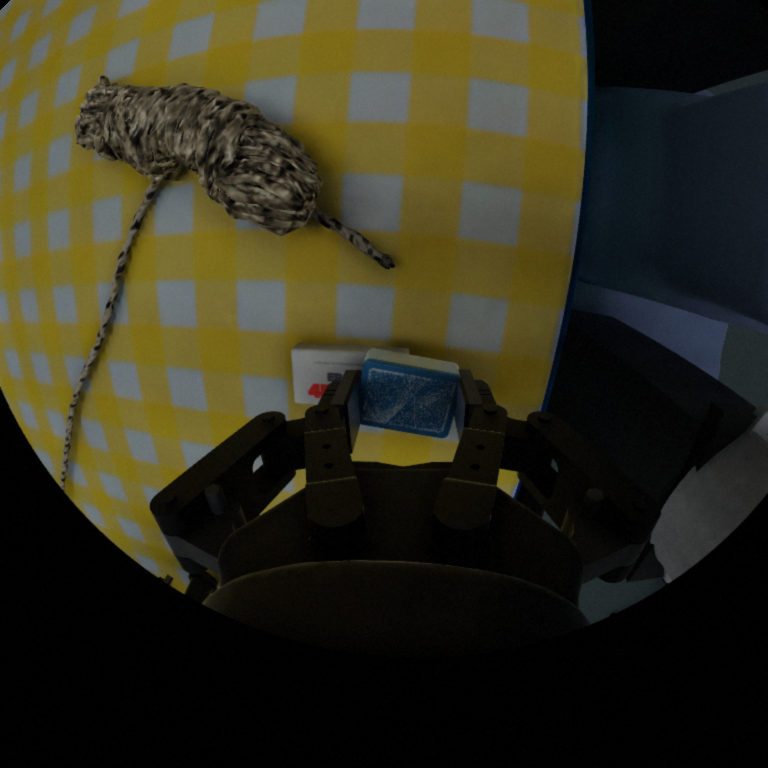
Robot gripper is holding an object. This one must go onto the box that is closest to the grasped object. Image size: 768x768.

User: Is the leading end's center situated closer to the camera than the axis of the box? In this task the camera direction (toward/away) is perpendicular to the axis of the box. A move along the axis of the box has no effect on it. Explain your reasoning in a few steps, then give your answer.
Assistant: Leading end at (408, 383), box at (348, 380)
Gap along the axis ≈ 6.1 mm
Pushed straight on, it lands at (408, 378)
Its miss has a component of 15.7 px closer to the camera
Scale that way ≈ 1.85 px/mm
Offset = 15.7 / 1.85 = 8.5 mm
Final answer: Yes
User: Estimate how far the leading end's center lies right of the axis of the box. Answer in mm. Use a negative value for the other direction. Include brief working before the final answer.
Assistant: Leading end at (408, 383), box at (348, 380)
Gap along the axis ≈ 6.1 mm
Pushed straight on, it lands at (408, 378)
Its miss has a component of 58.4 px right
Scale that way ≈ 2.02 px/mm
Offset = 58.4 / 2.02 = 28.9 mm
Final answer: 28.9
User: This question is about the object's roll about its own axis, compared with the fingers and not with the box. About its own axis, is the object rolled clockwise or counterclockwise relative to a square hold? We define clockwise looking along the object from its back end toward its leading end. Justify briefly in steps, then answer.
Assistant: Across its leading end, its midline runs from (364, 376) to (451, 391)
Square in the fingers, that would run from (364, 384) to (452, 383)
So it's rolled about 11° clockwise
Final answer: Clockwise
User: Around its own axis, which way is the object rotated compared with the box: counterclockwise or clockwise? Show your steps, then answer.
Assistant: Across its leading end, its midline runs from (364, 376) to (451, 391)
Matched to the box, that would run from (364, 381) to (452, 386)
So it's rolled about 7° clockwise
Final answer: Clockwise
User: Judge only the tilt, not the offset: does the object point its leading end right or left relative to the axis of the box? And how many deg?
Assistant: 0°
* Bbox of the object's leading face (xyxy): [360, 346, 458, 418]
